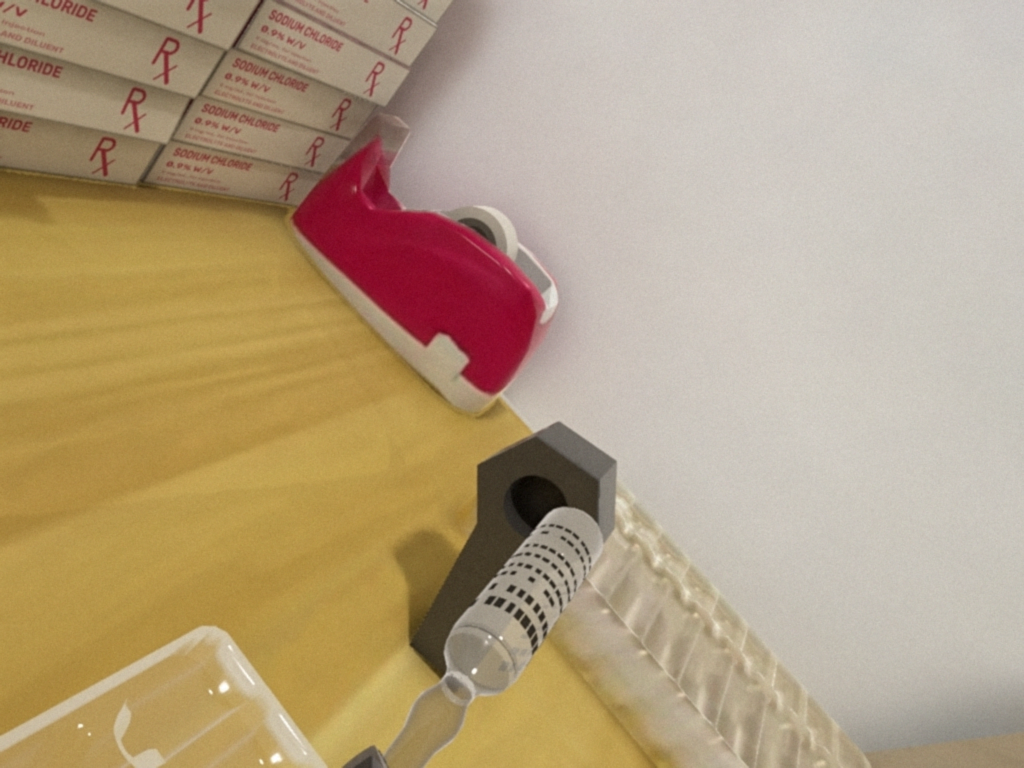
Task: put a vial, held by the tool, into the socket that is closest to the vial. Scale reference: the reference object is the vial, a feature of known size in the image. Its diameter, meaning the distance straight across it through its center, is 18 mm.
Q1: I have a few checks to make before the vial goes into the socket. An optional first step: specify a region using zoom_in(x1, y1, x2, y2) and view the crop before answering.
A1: zoom_in(440, 420, 720, 700)
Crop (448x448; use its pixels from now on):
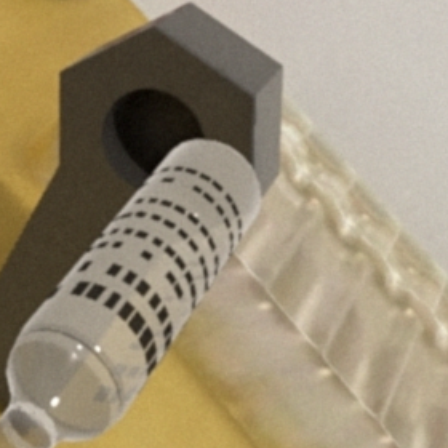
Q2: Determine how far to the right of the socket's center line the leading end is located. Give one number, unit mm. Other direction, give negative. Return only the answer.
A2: 14.0
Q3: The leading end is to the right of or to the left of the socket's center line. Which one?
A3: right
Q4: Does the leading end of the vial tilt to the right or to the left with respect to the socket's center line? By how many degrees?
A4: right, 7°
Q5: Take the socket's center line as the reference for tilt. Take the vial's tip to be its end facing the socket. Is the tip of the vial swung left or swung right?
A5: It's swung right.
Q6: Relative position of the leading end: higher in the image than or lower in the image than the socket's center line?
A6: lower
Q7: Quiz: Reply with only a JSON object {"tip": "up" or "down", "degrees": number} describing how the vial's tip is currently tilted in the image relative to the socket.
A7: {"tip": "up", "degrees": 13}
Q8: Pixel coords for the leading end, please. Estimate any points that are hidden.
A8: [215, 181]
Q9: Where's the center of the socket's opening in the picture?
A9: [152, 141]
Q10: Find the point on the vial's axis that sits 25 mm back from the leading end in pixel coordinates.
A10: [151, 266]
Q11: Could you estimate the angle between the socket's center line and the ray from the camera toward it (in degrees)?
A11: 27°
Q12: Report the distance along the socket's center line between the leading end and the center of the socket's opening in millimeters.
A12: 7.9 mm
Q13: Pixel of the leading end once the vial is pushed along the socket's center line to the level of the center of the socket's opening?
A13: [228, 166]
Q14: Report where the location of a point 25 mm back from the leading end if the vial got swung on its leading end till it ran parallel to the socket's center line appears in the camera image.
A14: [168, 237]
